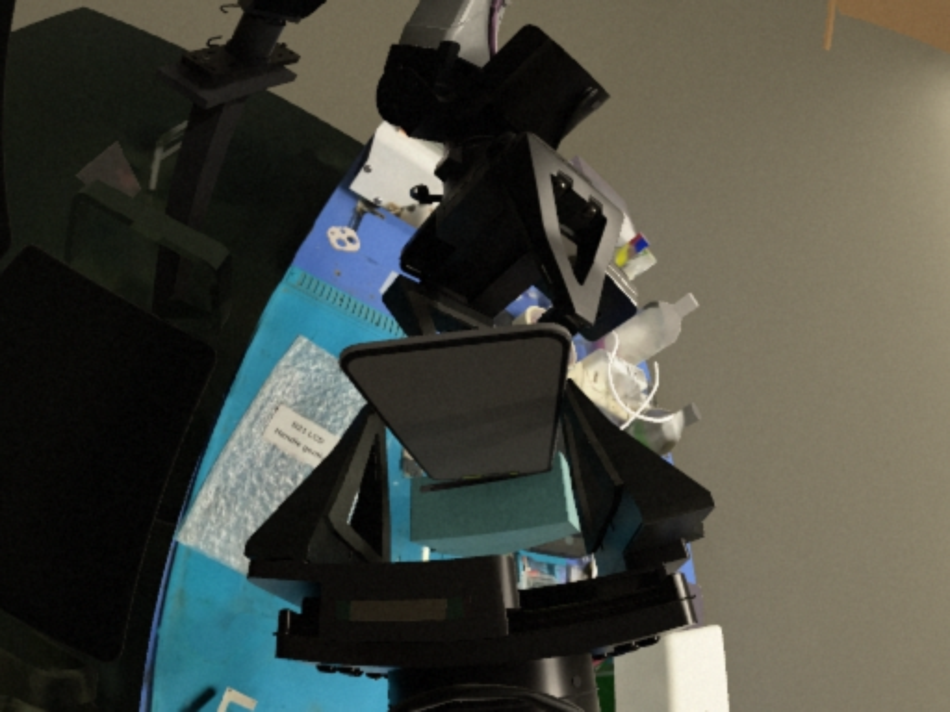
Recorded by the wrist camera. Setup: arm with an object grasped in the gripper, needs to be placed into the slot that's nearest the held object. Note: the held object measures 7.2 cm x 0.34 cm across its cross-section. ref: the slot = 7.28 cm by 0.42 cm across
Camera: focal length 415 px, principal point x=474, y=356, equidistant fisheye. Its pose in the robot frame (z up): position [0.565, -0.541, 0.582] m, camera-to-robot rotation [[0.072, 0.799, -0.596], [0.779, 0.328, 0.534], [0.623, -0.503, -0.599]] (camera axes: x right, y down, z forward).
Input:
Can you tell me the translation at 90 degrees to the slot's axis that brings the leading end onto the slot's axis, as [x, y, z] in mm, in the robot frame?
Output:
[-0.9, -4.0, -7.0]
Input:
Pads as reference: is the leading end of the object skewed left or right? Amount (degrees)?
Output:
right, 1.8°
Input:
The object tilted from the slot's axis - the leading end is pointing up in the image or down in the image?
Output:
up
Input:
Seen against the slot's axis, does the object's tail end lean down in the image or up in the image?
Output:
down
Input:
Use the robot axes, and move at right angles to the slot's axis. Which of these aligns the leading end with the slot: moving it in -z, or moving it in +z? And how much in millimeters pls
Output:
-z, 7.0 mm
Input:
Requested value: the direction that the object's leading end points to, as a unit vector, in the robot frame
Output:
[-0.08, 0.72, -0.69]
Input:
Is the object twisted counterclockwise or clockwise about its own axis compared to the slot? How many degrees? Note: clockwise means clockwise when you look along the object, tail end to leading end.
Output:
clockwise, 0.3°
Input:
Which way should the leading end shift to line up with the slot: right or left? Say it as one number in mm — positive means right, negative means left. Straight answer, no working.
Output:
-8.1
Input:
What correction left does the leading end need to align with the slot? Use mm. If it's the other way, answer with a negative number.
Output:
8.1
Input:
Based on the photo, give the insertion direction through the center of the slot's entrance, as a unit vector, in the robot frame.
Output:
[0.00, 0.87, -0.49]
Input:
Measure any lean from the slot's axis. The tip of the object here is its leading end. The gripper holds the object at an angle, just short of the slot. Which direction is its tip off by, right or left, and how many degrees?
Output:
Left, 14.9 degrees
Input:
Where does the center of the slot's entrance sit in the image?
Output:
x=482, y=479
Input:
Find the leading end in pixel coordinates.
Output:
x=490, y=474
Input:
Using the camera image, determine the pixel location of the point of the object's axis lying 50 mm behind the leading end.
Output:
x=481, y=447
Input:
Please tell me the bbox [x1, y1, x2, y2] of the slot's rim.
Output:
[429, 466, 540, 491]
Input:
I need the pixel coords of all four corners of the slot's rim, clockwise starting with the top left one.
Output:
x=429, y=485, x=539, y=466, x=540, y=472, x=429, y=491
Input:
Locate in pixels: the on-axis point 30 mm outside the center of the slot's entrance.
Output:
x=463, y=464
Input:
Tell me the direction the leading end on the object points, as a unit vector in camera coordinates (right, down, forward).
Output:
[0.12, 0.52, 0.84]
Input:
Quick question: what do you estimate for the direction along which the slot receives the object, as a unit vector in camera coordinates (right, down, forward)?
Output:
[0.37, 0.53, 0.76]
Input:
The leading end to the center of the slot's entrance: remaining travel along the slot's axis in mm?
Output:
Can't tell exactly at this size: about 0 to 12 mm. A closer look would help.
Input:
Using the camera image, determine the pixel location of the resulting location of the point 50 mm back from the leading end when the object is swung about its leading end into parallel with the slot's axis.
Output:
x=456, y=444
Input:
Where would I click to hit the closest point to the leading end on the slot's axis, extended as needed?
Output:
x=478, y=476
